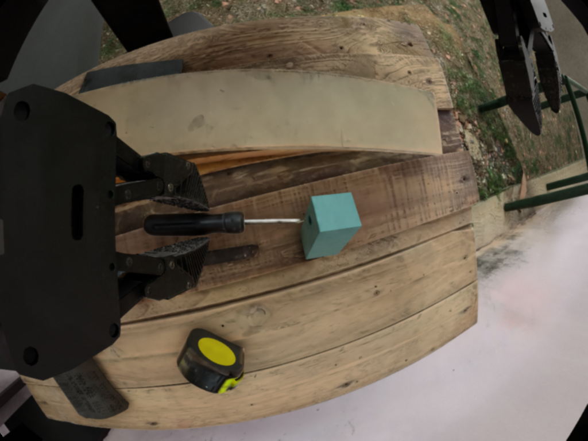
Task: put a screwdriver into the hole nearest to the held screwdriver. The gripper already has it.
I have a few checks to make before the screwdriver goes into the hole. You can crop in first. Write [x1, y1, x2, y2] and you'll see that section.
[240, 170, 340, 270]
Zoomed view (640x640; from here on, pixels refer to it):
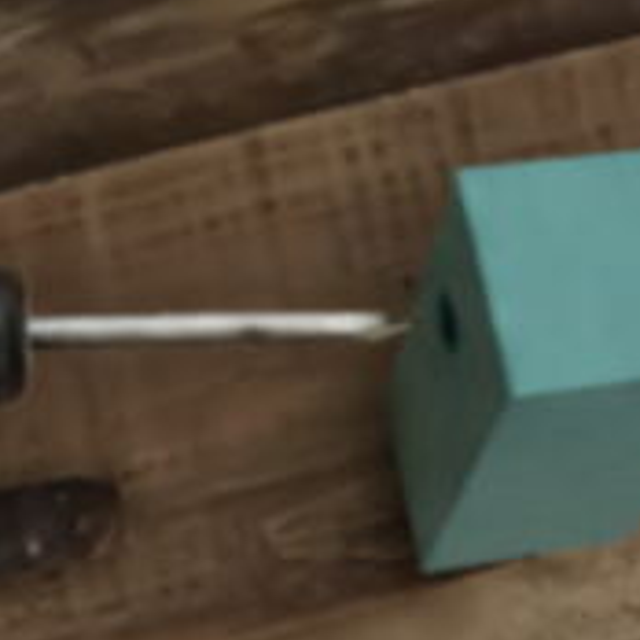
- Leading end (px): x=424, y=324
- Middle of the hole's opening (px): x=448, y=324
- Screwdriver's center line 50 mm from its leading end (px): x=46, y=332
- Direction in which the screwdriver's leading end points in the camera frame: [0.99, -0.02, 0.16]
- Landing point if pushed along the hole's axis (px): x=439, y=323
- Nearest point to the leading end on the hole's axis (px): x=433, y=326

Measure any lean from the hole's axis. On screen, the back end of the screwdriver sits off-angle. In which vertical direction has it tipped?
Up

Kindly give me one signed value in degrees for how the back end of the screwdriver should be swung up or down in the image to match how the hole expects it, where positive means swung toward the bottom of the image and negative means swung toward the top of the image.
+6.1°

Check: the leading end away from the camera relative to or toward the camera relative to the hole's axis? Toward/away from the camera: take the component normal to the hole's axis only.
Away
